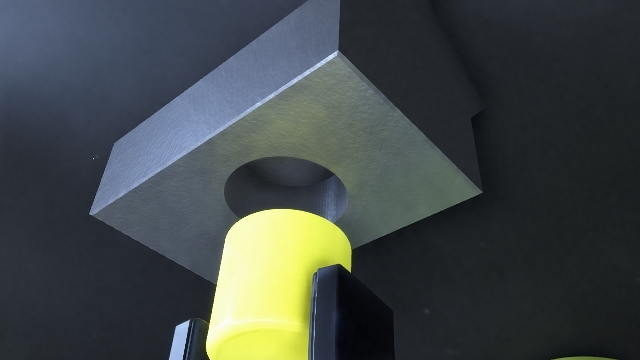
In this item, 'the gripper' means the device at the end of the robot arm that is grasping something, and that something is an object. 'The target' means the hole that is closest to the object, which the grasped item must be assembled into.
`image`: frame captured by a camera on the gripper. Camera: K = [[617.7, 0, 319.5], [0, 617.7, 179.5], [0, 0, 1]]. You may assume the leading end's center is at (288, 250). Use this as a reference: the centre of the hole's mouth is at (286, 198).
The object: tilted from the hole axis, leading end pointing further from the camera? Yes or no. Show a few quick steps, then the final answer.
If it were straight, the object would be seen about 56° from end-on
It's seen about 53° from end-on
Its rear end leans 56 - 53 = 3° nearer to the camera, so its leading end points further from the camera
Answer: Yes
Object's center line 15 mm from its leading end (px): (282, 303)
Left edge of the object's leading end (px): (225, 244)
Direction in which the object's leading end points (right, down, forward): [0.05, -0.72, 0.69]
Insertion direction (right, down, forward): [0.04, -0.76, 0.65]
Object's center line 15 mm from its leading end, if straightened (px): (283, 305)
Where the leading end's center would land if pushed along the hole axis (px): (292, 198)
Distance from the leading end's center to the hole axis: 1.8 mm
